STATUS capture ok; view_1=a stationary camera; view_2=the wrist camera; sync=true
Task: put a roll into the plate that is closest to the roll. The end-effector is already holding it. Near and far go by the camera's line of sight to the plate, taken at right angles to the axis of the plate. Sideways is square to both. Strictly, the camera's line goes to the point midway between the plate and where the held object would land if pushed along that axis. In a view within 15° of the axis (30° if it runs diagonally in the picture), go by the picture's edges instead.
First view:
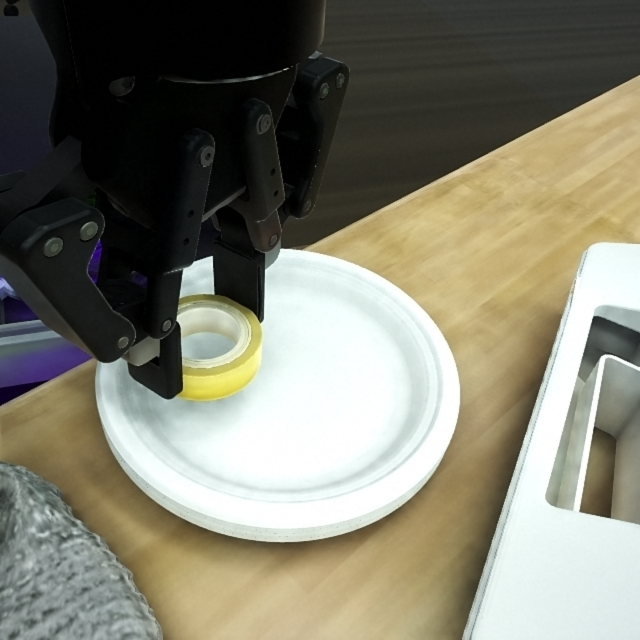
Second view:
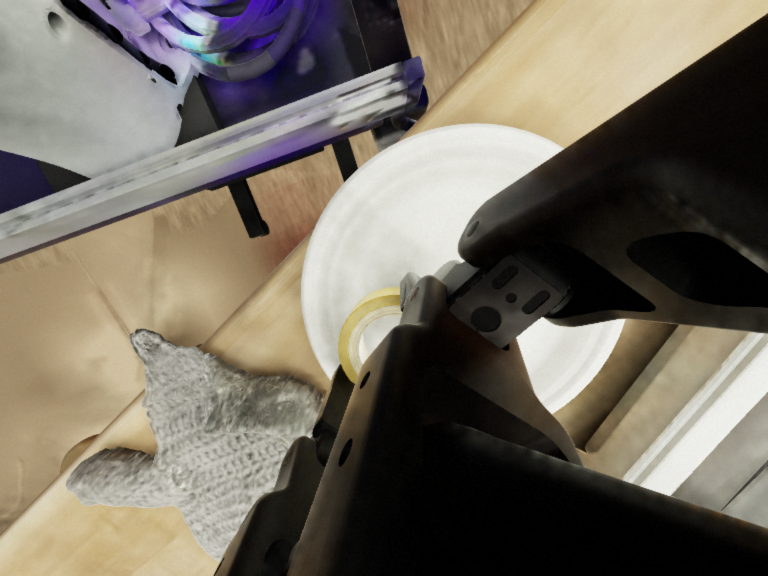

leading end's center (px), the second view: (395, 336)
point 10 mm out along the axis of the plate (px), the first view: (284, 341)
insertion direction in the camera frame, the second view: [0.03, -0.22, 0.97]
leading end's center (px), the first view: (204, 357)
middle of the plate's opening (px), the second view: (463, 306)
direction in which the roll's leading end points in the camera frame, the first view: [-0.09, 0.72, 0.69]
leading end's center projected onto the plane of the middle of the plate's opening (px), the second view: (395, 328)
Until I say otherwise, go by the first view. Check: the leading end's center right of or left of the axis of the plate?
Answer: left
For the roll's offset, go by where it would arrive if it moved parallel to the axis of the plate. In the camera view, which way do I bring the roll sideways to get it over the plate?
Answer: To the right
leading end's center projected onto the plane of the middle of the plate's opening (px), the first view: (205, 372)
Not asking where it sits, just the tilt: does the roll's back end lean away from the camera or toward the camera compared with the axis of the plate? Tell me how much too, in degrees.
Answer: 0 degrees
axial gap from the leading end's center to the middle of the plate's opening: 9.2 mm
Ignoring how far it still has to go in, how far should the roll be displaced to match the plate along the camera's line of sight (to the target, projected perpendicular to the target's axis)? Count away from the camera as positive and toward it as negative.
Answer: +9.6 mm
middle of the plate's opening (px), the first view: (283, 357)
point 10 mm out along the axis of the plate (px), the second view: (470, 313)
